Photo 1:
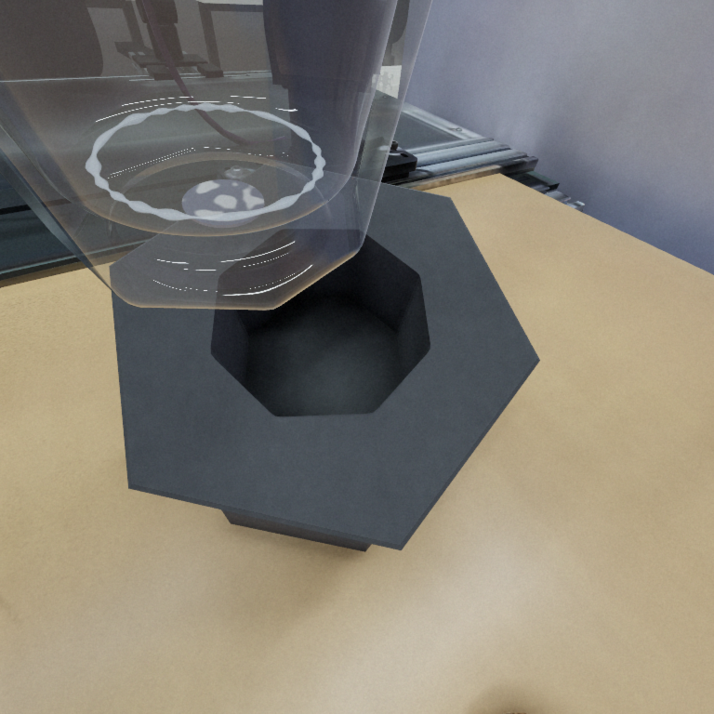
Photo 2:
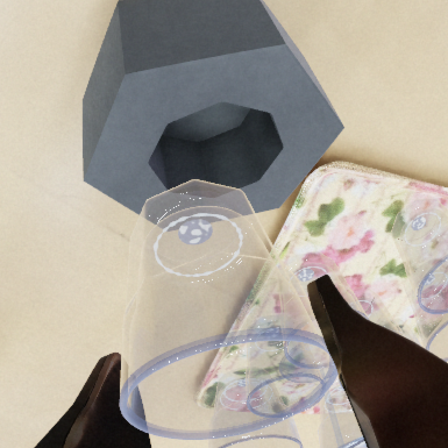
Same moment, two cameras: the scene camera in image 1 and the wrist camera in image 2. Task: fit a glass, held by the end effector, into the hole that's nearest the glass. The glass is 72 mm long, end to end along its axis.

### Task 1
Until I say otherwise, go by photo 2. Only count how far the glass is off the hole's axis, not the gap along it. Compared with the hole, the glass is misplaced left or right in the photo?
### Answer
Left
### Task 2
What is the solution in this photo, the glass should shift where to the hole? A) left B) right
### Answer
B
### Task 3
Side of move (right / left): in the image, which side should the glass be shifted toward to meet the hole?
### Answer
Right
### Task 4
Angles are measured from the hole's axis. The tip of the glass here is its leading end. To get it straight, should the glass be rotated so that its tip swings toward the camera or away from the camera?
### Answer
Toward the camera
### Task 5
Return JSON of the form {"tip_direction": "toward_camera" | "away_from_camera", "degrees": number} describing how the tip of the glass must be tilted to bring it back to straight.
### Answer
{"tip_direction": "toward_camera", "degrees": 12}
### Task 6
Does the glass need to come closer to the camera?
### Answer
Yes.
